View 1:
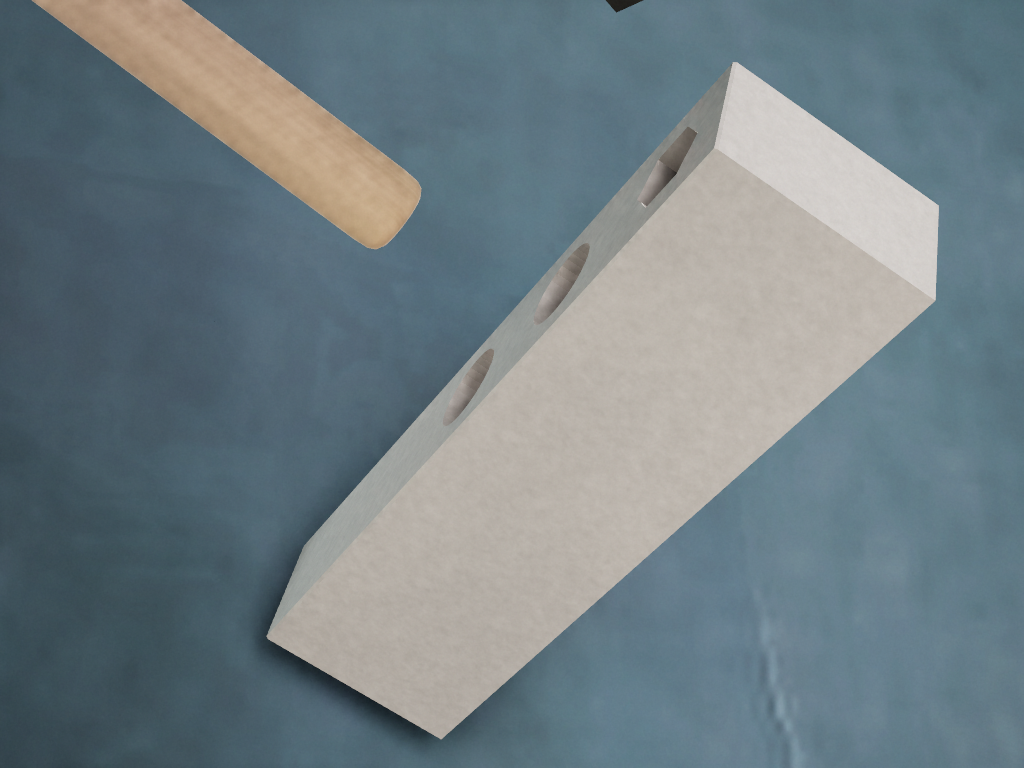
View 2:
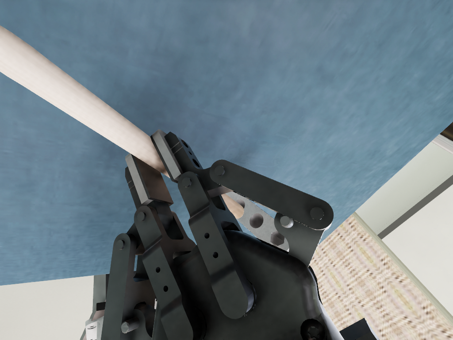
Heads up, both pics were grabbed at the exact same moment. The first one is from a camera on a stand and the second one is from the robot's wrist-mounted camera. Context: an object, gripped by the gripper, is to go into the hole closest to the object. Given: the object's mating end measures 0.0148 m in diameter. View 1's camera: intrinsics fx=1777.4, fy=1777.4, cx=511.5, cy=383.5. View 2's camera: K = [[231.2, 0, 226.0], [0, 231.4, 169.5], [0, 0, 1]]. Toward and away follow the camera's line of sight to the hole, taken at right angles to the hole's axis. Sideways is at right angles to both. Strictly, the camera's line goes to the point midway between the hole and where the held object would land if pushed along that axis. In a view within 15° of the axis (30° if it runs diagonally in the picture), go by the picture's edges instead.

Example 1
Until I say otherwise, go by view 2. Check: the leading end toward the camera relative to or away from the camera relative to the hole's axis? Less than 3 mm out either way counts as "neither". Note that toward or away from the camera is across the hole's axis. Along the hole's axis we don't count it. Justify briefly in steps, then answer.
View 2: leading end at (238, 212), hole at (256, 220)
View 1: leading end at (401, 221), hole at (561, 283)
Let g be the gap along the axis, d the offset away from view 2's camera, and s the offset downward in view 2
s ≈ 3.2 mm
In view 2 it looks 19.8 mm out along the axis: 0.52 g + 0.86 d - 0.01 s = 19.8
In view 1 it looks 29.0 mm out along the axis: 0.98 g + 0.11 d - 0.18 s = 29.0
Solving: g = 29.6 mm, d = 5.2 mm
Final answer: away
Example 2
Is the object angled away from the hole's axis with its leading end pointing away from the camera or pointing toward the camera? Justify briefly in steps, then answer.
Leading end at (238, 212)
50 mm back along its center line: (213, 195)
If it were straight, that would be at (210, 194)
The difference has a component of 2.8 px toward the camera
At about 0.82 px/mm, that's 2.8 / 0.82 = 3.4 mm
Its tail end leans asin(3.4 / 50) = 4° that way, so its leading end points away from the camera
Final answer: away
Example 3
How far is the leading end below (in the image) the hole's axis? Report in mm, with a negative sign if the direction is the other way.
+3.2
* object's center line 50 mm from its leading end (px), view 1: (160, 41)
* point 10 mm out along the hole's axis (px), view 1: (514, 253)
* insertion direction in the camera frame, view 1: [0.82, 0.53, 0.22]
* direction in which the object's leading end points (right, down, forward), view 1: [0.78, 0.57, 0.25]
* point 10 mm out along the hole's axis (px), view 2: (252, 217)
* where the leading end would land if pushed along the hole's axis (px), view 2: (251, 220)
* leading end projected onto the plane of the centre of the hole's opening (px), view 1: (542, 312)
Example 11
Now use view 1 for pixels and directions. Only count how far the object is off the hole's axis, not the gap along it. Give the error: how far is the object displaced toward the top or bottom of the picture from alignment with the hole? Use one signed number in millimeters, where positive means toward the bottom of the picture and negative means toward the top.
+6.1 mm
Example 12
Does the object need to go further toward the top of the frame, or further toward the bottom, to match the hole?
Further toward the top
